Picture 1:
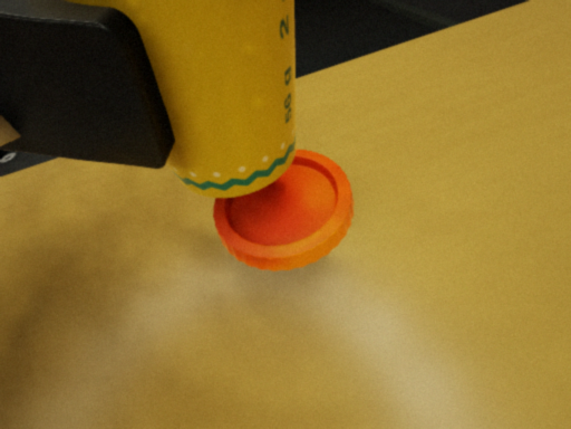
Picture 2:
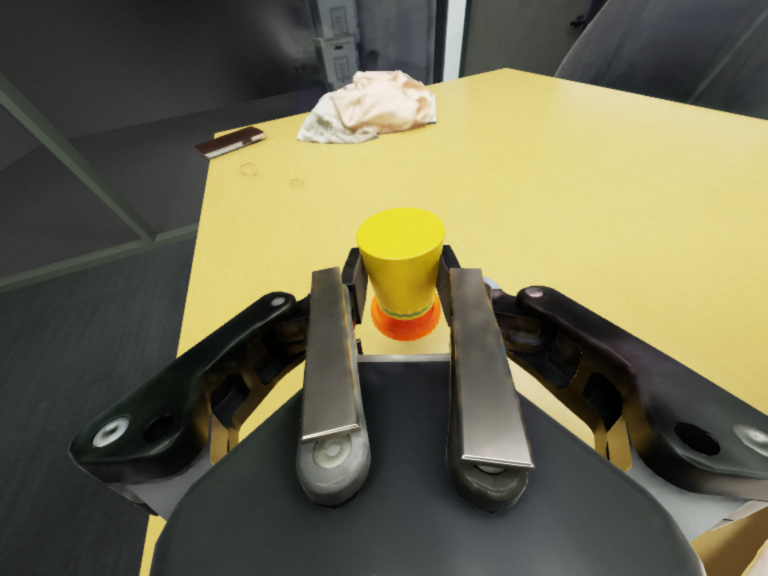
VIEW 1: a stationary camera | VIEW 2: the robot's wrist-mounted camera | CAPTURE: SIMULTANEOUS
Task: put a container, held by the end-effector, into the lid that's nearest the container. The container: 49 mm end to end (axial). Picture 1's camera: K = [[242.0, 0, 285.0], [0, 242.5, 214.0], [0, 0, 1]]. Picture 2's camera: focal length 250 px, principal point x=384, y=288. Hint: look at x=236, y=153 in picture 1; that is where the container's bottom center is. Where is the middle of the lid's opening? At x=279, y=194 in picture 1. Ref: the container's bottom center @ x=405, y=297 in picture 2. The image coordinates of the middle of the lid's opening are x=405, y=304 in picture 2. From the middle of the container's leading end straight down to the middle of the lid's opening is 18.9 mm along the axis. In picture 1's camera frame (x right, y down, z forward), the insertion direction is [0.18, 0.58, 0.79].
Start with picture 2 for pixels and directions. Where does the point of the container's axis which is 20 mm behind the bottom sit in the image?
x=403, y=274

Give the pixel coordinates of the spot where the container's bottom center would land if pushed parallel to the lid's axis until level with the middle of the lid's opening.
x=406, y=314

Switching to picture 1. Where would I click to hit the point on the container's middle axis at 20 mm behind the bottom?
x=211, y=82

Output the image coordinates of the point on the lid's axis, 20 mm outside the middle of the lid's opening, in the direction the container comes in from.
x=265, y=147

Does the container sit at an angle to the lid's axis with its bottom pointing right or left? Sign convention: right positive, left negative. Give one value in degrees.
-3

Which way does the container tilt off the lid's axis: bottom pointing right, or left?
left

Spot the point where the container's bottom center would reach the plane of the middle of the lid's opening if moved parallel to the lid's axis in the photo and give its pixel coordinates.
x=255, y=196

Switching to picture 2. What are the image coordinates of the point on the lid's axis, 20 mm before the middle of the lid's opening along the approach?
x=404, y=285

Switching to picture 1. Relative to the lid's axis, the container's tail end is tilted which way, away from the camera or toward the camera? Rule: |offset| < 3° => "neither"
neither

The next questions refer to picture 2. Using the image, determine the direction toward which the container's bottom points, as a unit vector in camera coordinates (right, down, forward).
[0.12, 0.68, 0.73]

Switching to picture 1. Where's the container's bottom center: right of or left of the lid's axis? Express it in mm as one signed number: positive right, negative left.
-8

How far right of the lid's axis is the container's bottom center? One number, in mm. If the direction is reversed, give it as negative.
-8

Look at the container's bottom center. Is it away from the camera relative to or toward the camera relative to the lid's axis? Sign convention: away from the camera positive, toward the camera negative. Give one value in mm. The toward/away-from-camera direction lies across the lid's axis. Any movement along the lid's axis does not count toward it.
3

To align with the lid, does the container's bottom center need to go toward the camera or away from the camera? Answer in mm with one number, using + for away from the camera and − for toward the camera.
-3
